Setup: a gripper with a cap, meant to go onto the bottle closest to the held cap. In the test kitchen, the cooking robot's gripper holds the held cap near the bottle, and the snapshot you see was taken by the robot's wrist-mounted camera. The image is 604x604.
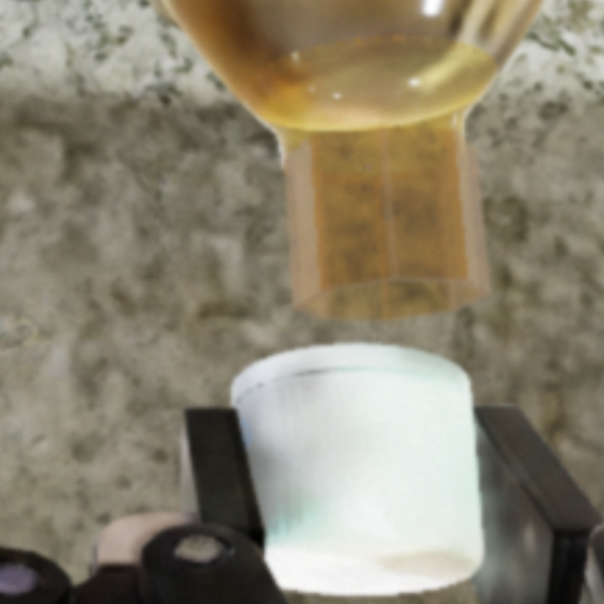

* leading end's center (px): x=348, y=389
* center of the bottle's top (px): x=390, y=302
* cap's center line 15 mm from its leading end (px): x=351, y=496
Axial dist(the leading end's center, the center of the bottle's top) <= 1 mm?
no
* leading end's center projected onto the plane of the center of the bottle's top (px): x=341, y=300
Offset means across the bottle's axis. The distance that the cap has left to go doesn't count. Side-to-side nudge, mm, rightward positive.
6.6 mm
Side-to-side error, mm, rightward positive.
-6.6 mm
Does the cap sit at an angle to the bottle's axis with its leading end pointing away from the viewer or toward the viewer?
away
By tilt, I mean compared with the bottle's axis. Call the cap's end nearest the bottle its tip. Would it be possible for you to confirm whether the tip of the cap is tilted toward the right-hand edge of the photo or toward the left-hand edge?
It is tilted toward the right-hand edge.
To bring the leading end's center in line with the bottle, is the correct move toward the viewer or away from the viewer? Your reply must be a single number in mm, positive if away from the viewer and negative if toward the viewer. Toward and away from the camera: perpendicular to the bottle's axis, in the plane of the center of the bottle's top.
3.8
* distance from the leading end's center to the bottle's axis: 7.7 mm
